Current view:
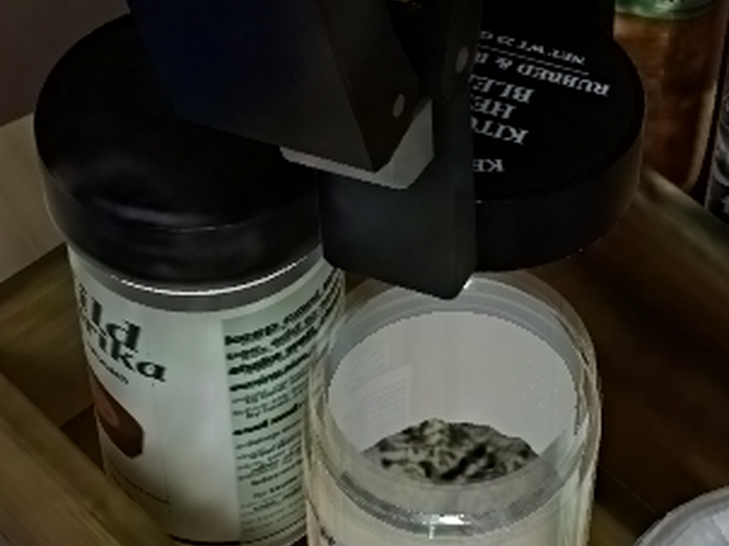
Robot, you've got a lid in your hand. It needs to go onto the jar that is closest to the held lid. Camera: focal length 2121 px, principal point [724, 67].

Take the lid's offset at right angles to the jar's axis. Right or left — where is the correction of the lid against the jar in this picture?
Left
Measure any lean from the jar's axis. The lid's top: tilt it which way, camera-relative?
Toward the camera.
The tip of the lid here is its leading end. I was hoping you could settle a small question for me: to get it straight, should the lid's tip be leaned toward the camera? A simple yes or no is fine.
No
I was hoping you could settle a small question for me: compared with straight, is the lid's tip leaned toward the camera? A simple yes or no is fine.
Yes
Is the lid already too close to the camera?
No
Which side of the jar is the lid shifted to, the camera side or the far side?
The far side, 21.7 mm.
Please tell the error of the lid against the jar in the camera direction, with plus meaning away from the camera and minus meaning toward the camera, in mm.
+21.7 mm
